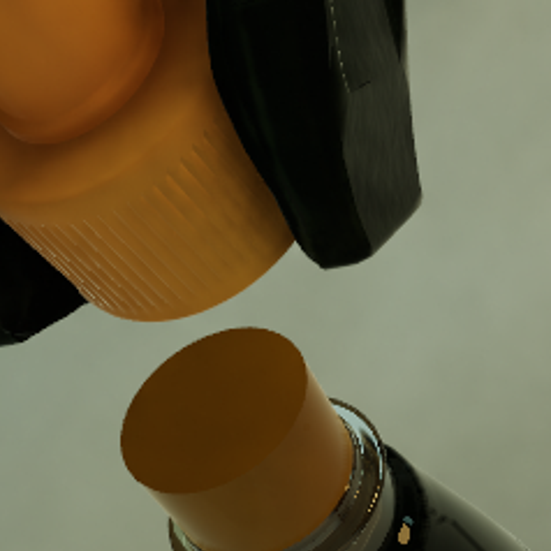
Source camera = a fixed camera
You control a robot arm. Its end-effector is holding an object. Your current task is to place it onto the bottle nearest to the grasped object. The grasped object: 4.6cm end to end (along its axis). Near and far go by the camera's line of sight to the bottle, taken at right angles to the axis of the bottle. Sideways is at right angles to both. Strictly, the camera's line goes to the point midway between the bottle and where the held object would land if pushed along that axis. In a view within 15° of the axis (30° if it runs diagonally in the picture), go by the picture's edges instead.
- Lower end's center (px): (193, 187)
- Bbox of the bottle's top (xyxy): [121, 327, 307, 495]
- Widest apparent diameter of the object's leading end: 311 px
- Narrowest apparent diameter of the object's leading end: 214 px
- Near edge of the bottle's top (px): (251, 470)
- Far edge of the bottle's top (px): (177, 351)
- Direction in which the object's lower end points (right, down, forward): [0.43, 0.37, 0.82]
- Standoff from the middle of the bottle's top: 28.5 mm
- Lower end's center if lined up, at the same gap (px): (88, 242)
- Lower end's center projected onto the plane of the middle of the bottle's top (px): (303, 362)

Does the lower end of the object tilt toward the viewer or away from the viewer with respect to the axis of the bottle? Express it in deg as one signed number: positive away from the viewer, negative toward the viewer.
10

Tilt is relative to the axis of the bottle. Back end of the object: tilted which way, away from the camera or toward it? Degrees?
Toward the camera, 10°

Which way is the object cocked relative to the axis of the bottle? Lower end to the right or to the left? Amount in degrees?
Right, 8°

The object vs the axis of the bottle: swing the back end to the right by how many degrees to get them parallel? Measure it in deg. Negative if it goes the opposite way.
8
